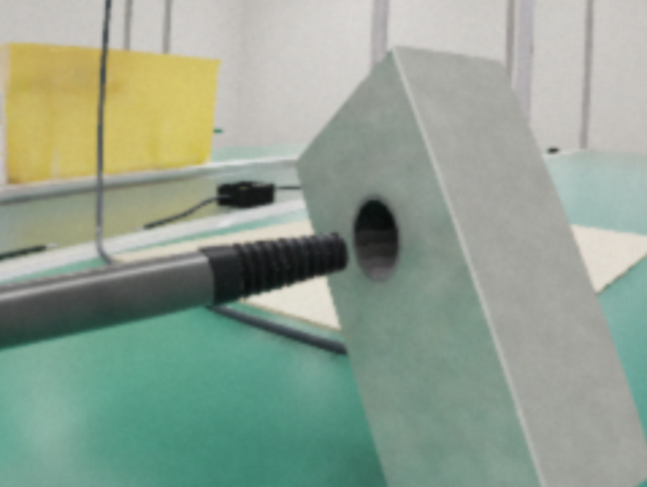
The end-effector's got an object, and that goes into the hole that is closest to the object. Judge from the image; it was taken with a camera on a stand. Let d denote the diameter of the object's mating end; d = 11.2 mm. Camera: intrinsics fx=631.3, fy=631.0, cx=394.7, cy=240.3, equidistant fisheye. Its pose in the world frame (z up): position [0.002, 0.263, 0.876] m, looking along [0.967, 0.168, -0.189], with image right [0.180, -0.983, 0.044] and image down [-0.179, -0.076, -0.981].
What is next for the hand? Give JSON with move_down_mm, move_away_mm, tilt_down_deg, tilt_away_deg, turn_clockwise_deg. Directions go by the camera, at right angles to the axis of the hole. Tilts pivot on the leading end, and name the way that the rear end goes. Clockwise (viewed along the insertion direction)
{"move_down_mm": -2.0, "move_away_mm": 0.1, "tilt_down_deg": -4, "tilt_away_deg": -1, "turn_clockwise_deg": 0}
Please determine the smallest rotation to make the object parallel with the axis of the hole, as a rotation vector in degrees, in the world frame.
[3, 3, 0]
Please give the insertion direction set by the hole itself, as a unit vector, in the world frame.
[0.73, -0.68, 0.00]
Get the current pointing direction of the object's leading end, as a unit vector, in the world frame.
[0.73, -0.68, 0.08]
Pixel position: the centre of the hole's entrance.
(375, 238)
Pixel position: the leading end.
(340, 251)
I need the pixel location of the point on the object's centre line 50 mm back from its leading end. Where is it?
(109, 296)
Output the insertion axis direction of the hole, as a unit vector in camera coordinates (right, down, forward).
[0.80, -0.08, 0.59]
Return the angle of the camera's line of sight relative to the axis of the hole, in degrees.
56°
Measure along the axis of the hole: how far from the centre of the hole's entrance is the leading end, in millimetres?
9 mm
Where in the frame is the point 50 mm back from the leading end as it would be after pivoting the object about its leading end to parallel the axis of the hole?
(106, 274)
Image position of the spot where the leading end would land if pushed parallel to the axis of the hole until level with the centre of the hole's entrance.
(376, 247)
